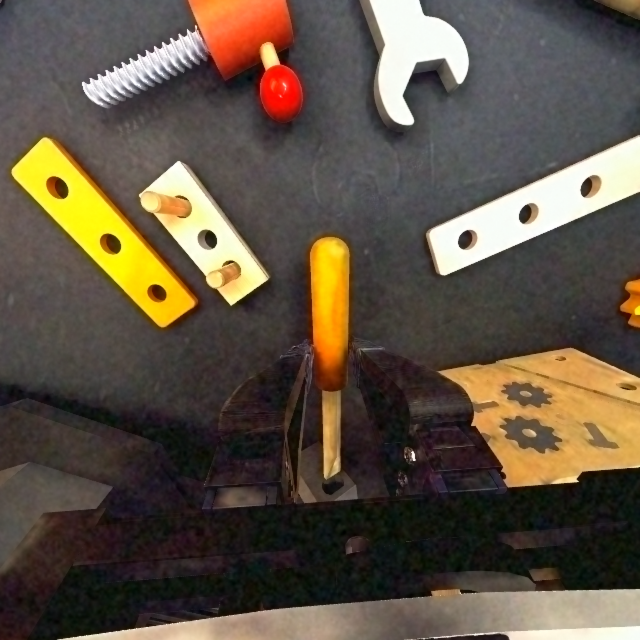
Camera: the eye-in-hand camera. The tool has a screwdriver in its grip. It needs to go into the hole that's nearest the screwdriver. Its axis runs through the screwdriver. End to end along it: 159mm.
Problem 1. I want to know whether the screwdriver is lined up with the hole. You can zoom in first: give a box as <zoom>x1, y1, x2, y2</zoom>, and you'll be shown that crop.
<zoom>290, 430, 390, 530</zoom>
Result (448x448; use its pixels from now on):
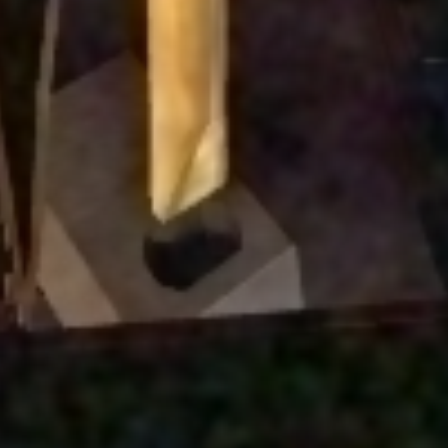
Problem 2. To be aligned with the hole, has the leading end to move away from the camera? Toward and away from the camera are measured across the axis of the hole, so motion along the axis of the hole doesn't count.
No
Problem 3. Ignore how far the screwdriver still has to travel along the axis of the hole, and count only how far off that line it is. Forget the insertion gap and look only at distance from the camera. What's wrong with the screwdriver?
Too far from the camera.
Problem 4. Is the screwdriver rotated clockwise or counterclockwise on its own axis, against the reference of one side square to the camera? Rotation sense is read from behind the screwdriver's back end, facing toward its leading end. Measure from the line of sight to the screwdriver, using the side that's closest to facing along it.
Counterclockwise
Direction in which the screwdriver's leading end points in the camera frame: [0.02, 0.94, 0.35]
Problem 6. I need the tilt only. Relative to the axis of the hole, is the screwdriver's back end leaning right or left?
Right
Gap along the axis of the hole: 0.8 mm
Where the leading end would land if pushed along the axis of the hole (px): (189, 201)
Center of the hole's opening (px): (192, 241)
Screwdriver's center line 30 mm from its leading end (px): (187, 50)
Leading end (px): (189, 197)
